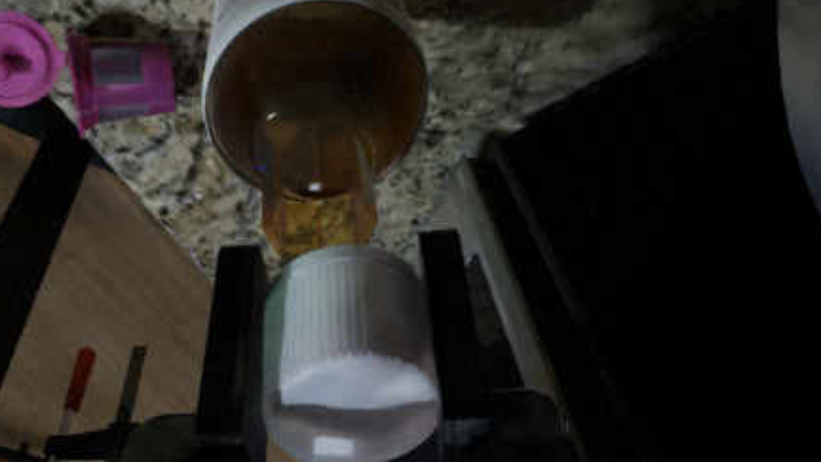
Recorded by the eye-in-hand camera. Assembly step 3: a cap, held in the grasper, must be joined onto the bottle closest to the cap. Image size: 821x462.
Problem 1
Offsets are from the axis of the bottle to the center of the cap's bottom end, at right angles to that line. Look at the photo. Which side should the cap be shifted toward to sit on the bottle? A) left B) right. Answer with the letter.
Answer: A
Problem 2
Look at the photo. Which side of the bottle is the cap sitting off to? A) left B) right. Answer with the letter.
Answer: B
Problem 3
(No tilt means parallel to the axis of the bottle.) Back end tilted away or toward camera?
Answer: away
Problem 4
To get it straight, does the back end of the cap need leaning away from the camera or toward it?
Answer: Toward the camera
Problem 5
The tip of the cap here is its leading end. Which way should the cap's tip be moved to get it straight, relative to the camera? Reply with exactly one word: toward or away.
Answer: away
